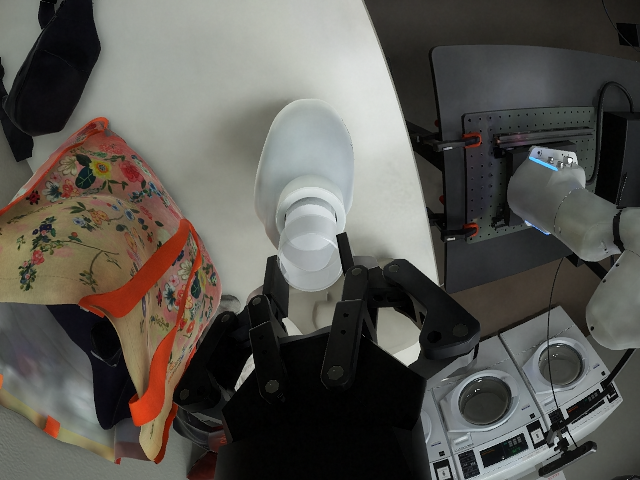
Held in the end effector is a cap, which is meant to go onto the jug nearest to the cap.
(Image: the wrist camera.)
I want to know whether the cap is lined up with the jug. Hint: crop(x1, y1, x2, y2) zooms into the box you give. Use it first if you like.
crop(250, 190, 360, 300)
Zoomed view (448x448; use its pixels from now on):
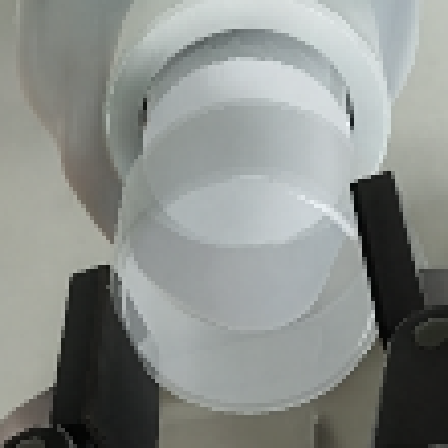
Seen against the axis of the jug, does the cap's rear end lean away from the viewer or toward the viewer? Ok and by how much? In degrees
Toward, 3 degrees
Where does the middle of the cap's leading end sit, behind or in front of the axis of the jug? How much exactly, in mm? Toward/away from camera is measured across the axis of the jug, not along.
In front, 0.1 mm
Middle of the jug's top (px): [247, 156]
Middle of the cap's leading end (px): [251, 222]
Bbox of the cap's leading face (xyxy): [120, 98, 381, 333]
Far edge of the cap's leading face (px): [256, 334]
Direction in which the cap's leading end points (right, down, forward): [-0.01, -0.46, 0.89]
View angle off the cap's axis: 28 degrees
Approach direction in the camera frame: [-0.05, -0.51, 0.86]
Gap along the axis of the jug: 23.7 mm
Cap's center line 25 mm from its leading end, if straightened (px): [255, 306]
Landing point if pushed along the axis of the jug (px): [248, 156]
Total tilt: 4 degrees
